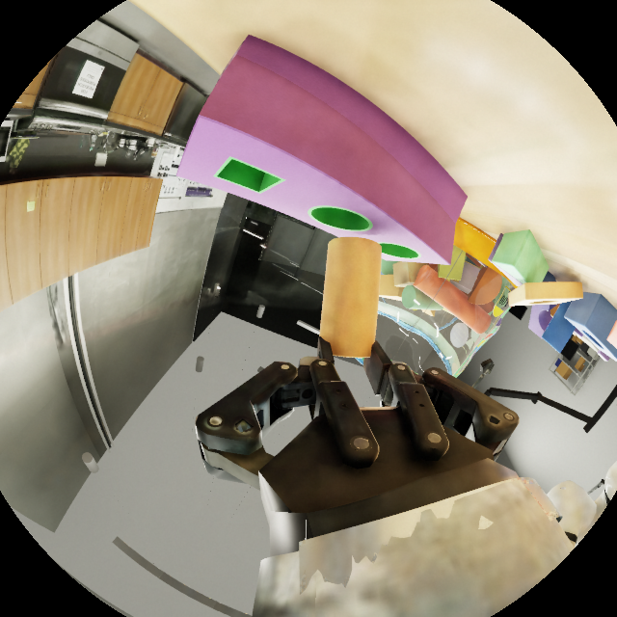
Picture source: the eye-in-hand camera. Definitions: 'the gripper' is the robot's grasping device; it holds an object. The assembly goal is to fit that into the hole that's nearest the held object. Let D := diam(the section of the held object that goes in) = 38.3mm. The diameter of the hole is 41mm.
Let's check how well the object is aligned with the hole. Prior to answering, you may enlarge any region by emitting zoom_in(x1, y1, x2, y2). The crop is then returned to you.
zoom_in(230, 170, 440, 380)
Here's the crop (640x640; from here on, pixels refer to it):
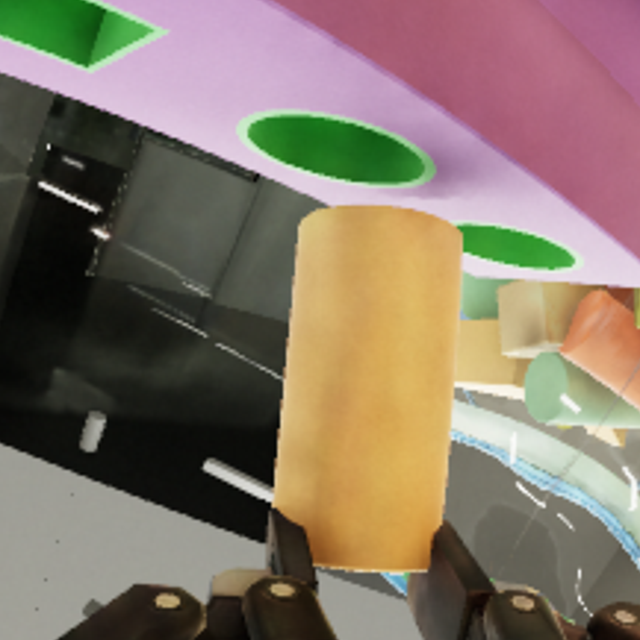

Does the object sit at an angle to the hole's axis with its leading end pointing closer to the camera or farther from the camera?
Farther

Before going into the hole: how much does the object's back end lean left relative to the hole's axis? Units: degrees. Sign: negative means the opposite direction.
-8.0

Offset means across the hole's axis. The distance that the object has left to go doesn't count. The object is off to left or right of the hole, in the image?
Right

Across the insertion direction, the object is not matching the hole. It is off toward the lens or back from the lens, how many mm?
Back from the lens, 6.7 mm.

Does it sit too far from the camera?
Yes.
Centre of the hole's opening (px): (335, 152)
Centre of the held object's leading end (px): (381, 230)
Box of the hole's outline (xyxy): [247, 114, 423, 184]
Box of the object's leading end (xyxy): [299, 202, 463, 253]
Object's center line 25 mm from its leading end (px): (374, 335)
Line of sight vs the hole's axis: 71.0°
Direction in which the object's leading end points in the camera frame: [0.09, -1.00, 0.03]
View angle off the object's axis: 72.6°
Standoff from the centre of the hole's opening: 14.0 mm
